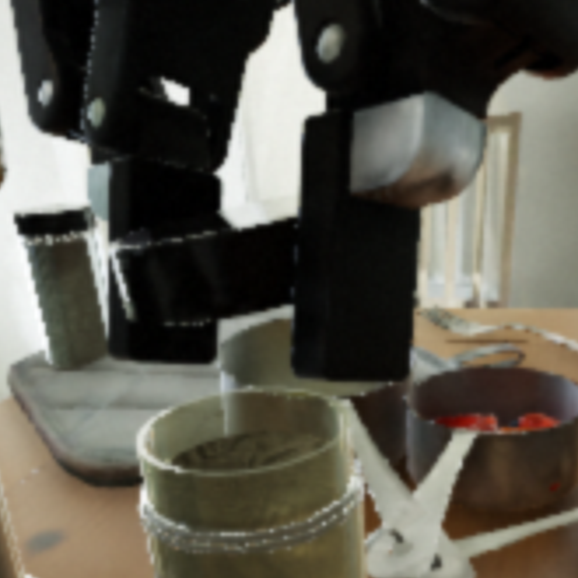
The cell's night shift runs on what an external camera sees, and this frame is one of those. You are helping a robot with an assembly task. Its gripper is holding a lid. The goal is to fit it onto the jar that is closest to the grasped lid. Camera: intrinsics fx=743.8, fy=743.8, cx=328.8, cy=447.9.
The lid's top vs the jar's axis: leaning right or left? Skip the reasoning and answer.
left

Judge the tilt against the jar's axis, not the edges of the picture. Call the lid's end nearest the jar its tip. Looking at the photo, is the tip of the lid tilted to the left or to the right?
To the right.

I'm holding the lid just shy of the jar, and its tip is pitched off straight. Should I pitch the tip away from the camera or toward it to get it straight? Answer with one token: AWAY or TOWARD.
AWAY

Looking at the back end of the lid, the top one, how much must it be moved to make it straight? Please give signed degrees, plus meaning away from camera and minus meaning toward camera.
-3°
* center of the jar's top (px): [244, 425]
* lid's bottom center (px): [255, 286]
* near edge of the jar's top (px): [248, 473]
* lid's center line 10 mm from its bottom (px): [241, 228]
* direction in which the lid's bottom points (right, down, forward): [0.19, 0.90, 0.39]
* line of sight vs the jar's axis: 67°
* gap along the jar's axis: 26 mm
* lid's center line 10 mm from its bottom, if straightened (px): [248, 228]
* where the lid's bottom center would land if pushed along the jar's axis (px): [270, 420]
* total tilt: 7°
